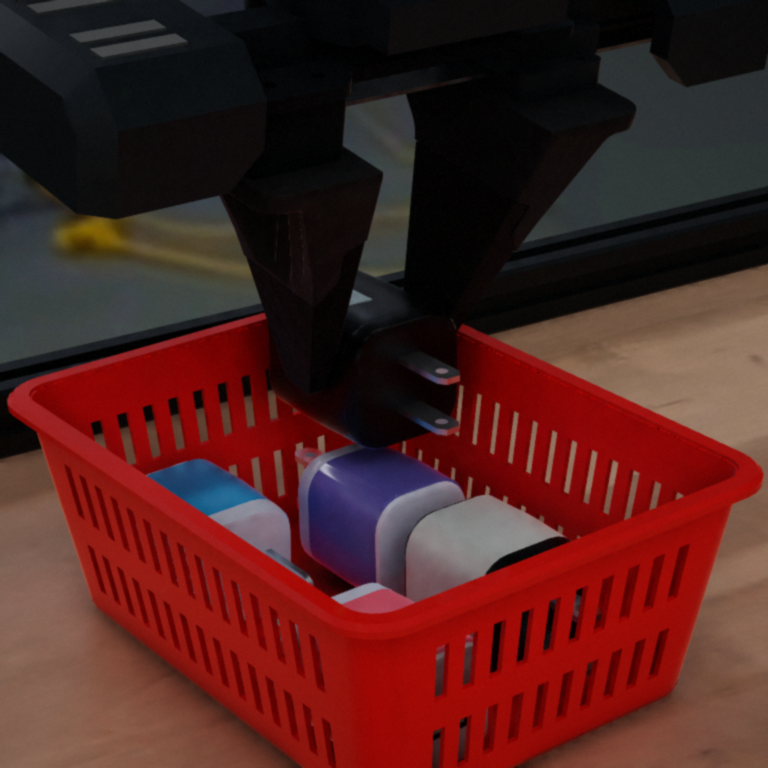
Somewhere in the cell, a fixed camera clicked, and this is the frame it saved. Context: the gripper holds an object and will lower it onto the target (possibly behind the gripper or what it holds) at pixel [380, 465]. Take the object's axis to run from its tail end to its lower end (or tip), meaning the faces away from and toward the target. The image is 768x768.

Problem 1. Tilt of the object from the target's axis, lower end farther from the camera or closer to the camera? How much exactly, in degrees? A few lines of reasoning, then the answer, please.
Lower end at (362, 418)
30 mm back along its center line: (361, 303)
If it were straight, that would be at (359, 303)
The difference has a component of 0.3 px closer to the camera
At about 1.54 px/mm, that's 0.3 / 1.54 = 0.2 mm
Its tail end leans asin(0.2 / 30) = 0° that way
Answer: 0 deg
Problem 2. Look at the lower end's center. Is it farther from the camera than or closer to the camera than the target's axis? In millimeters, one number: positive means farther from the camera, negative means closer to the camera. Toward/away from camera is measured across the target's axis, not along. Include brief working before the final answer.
Lower end at (362, 418), target at (380, 465)
Gap along the axis ≈ 3.1 mm
Pushed straight on, it lands at (362, 429)
Its miss has a component of 36.1 px farther from the camera
Scale that way ≈ 1.79 px/mm
Offset = 36.1 / 1.79 = 20.2 mm
Answer: 20.2
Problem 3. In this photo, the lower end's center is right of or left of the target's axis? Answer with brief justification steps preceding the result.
Lower end at (362, 418), target at (380, 465)
Gap along the axis ≈ 3.1 mm
Pushed straight on, it lands at (362, 429)
Its miss has a component of 17.4 px left
Scale that way ≈ 4.17 px/mm
Offset = 17.4 / 4.17 = 4.2 mm
Answer: left
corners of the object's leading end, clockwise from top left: (278, 405), (356, 381), (448, 431), (367, 457)
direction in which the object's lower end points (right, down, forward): [0.00, 0.91, 0.41]
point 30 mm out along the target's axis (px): (378, 347)
